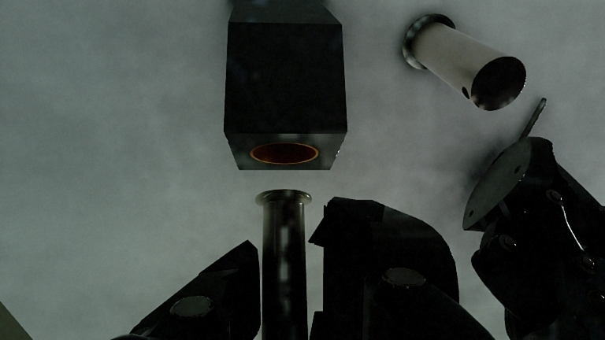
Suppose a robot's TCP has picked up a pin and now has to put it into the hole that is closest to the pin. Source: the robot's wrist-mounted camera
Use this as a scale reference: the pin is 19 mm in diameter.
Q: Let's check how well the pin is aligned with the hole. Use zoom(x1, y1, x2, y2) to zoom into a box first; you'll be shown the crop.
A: zoom(110, 10, 440, 340)
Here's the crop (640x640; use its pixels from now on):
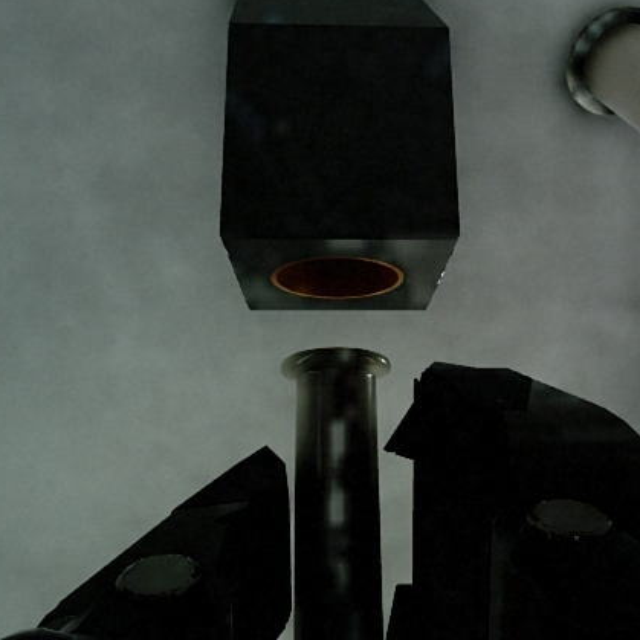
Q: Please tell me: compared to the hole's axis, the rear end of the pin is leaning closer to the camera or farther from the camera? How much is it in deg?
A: closer, 4°
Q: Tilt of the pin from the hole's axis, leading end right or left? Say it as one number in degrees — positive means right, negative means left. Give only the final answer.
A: 0
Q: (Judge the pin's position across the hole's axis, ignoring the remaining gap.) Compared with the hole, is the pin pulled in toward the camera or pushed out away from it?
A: Pushed out
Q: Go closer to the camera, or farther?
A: Closer.
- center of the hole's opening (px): x=337, y=279
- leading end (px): x=335, y=361
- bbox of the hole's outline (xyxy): [276, 258, 398, 297]
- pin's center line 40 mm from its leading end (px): x=338, y=611
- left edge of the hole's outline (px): x=276, y=279
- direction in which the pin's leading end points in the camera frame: [-0.03, -0.94, 0.33]
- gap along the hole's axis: 1.43 cm
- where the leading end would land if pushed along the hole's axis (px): x=335, y=282
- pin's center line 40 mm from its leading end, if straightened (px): x=336, y=609
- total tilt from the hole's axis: 4°
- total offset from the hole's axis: 0.17 cm
